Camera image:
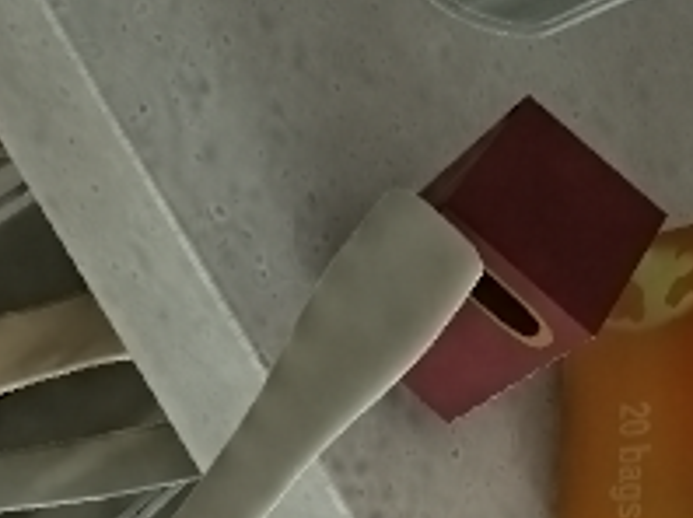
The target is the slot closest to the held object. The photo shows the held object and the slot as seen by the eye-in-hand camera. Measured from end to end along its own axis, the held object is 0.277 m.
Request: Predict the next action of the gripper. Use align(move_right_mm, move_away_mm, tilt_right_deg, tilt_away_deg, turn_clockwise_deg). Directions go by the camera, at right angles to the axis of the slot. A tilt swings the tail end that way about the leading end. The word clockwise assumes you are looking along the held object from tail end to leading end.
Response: align(14.0, 13.9, -1, 6, 0)

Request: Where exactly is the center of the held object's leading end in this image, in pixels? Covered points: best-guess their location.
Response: [439, 225]

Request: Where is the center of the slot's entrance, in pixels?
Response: [487, 291]

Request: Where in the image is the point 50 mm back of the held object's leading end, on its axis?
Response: [311, 396]

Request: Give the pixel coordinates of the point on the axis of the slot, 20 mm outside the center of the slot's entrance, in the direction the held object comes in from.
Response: [440, 360]

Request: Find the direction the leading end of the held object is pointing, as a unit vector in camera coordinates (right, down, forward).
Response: [0.56, -0.53, 0.64]

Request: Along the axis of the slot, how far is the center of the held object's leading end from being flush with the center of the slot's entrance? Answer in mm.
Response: 5.8 mm

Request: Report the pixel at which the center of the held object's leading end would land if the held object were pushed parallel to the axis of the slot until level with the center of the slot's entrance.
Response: [453, 206]
